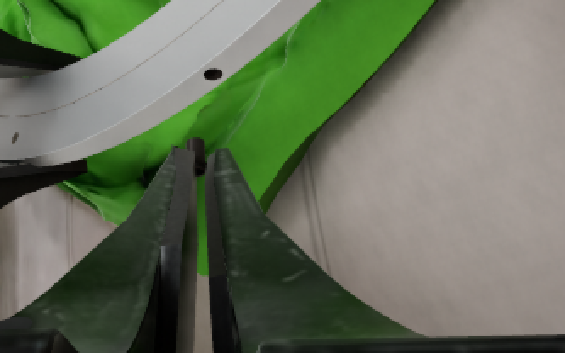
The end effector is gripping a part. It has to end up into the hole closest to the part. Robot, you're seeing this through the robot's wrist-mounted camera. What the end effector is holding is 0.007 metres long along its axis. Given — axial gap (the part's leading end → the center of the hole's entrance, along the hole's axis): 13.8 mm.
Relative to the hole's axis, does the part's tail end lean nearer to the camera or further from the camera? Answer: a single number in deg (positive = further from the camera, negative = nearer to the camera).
0
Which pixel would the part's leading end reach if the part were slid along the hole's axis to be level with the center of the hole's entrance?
(191, 91)
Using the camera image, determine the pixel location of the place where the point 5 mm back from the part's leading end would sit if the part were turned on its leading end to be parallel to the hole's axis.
(196, 163)
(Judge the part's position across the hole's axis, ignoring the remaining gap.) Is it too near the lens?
No
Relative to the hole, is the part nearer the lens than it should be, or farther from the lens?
Farther
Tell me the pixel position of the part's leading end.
(195, 143)
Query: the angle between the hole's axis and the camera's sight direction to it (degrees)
53
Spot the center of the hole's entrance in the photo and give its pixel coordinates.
(213, 74)
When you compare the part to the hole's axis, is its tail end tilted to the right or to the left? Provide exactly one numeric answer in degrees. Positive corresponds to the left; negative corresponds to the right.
0
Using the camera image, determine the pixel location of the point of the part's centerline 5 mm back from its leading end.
(196, 163)
